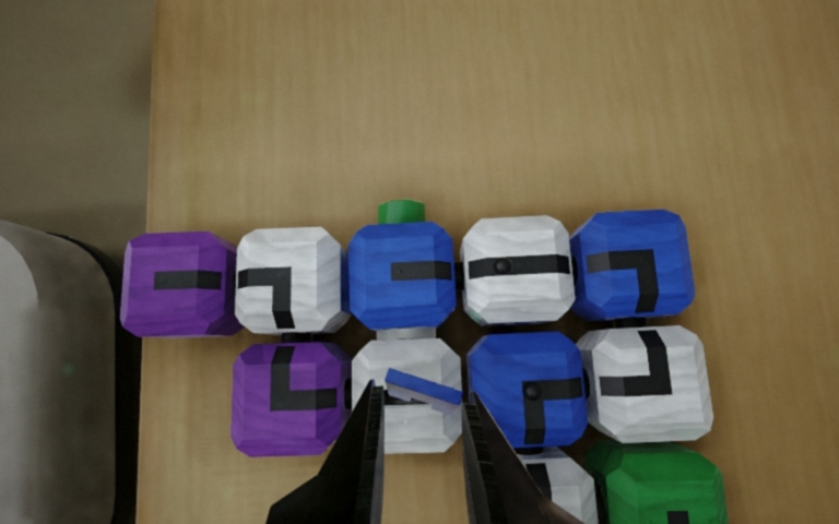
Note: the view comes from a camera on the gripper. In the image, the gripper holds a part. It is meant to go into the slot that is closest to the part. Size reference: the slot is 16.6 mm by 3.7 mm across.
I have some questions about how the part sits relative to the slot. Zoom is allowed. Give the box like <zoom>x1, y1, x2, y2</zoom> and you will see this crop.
<zoom>340, 330, 510, 500</zoom>
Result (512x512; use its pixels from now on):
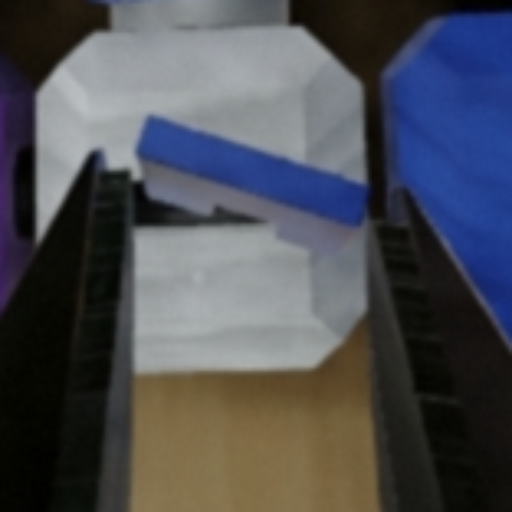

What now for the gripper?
Swing the part's back end 2° to the left and 13° toward the bottom of the picture, pivoting on its leading end. Twist it 19° anticlockwise, as seen from its back end. Move the part 4.2 mm to the left and 0.5 mm toward the top of the picture. Then slide it straight in.

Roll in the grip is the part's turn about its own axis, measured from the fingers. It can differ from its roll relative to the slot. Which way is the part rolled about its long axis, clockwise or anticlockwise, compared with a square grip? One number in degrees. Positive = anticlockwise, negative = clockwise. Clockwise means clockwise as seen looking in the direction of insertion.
-18
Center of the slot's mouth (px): (197, 202)
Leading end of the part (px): (246, 214)
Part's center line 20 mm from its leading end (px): (251, 175)
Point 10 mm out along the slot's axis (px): (189, 215)
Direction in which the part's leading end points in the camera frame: [-0.01, 0.40, 0.92]
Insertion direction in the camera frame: [0.03, 0.17, 0.98]

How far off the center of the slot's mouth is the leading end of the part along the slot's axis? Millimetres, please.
Unclear when looking along the axis: roughly 0 to 6 mm. A side view would settle it.
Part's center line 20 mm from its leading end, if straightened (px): (238, 246)
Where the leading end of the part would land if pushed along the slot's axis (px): (247, 209)
